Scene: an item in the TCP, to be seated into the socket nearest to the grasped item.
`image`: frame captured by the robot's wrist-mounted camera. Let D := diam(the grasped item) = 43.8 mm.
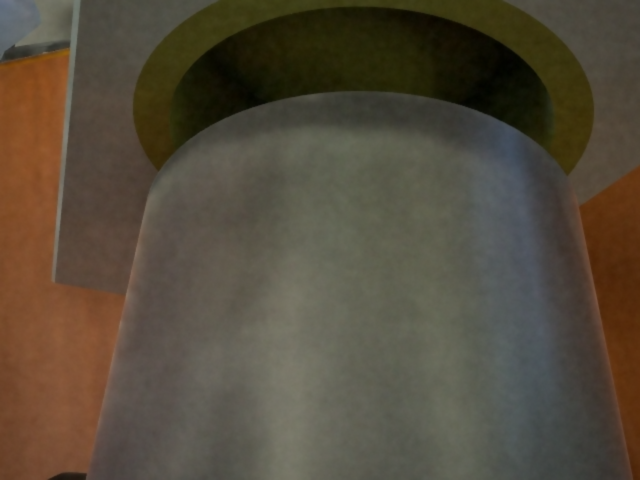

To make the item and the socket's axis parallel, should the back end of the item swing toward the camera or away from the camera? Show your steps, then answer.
If it were straight, the item would be seen about 63° from end-on
It's seen about 56° from end-on
Its back end leans 63 - 56 = 7° toward the camera, so its leading end points away from the camera
So: away

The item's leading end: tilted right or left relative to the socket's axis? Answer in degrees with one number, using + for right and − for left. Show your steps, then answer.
Leading end at [358, 244]
20 mm back along its center line: [355, 432]
If it were straight, that would be at [353, 439]
The difference has a component of 2.5 px right
At about 11.12 px/mm, that's 2.5 / 11.12 = 0.2 mm
Its back end leans asin(0.2 / 20) = 1° that way, so its leading end points left
So: -1

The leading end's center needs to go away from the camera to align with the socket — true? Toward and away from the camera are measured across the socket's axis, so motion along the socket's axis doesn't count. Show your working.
Leading end at [358, 244], socket at [358, 148]
Gap along the axis ≈ 14.6 mm
Pushed straight in, it lands at [361, 131]
Its miss has a component of 17.5 px toward the camera
Scale that way ≈ 5.05 px/mm
Offset = 17.5 / 5.05 = 3.5 mm
So: yes
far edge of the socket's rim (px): [356, 236]
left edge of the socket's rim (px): [173, 145]
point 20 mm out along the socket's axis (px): [353, 305]
